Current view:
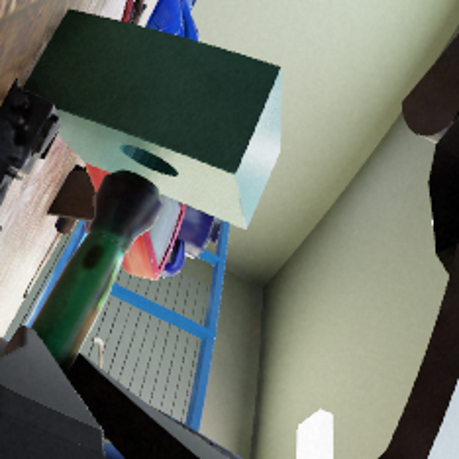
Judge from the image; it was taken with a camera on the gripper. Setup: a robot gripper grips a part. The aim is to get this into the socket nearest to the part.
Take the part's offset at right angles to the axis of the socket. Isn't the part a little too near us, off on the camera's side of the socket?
Yes
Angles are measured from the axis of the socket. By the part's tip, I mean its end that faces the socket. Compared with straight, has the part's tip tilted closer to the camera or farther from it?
Farther from the camera.
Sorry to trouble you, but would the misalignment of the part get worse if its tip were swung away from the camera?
Yes
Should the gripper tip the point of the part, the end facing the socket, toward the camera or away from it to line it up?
Toward the camera
